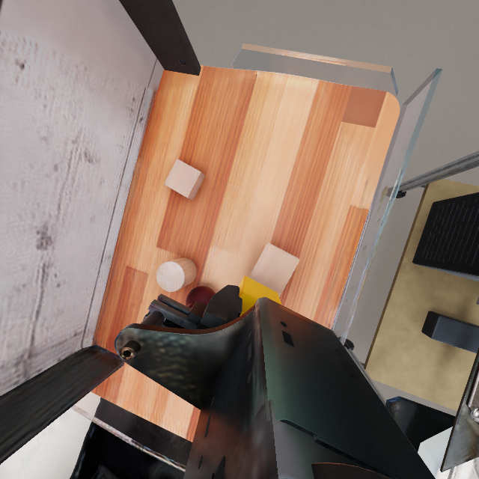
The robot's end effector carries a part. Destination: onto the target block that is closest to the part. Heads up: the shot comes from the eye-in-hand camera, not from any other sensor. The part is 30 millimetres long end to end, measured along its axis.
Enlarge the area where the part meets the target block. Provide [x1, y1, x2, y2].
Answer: [180, 230, 350, 400]
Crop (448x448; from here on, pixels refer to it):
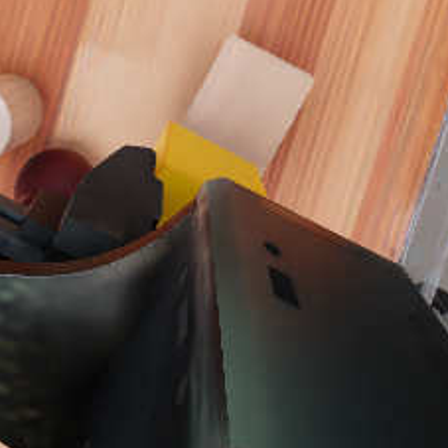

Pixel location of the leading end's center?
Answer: [188, 186]

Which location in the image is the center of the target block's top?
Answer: [224, 144]

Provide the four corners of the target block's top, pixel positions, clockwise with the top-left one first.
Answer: [228, 34], [316, 80], [219, 254], [137, 205]

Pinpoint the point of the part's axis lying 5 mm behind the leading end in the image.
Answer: [188, 194]

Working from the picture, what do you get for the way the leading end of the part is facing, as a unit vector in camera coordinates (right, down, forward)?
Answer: [0.06, -0.14, 0.99]

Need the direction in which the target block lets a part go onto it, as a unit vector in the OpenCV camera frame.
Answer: [0.17, -0.01, 0.99]

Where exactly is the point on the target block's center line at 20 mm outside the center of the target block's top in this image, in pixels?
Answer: [220, 162]

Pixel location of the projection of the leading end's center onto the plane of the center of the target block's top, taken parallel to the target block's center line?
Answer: [194, 170]

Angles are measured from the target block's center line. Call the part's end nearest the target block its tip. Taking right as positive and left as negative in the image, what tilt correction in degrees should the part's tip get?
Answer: 8°

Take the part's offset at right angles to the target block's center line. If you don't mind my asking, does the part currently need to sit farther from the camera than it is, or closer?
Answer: closer

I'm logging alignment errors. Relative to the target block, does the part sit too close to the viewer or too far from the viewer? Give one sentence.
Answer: It sits too far from the viewer.

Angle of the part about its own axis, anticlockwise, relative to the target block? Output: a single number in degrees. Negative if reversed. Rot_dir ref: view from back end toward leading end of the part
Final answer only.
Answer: -1
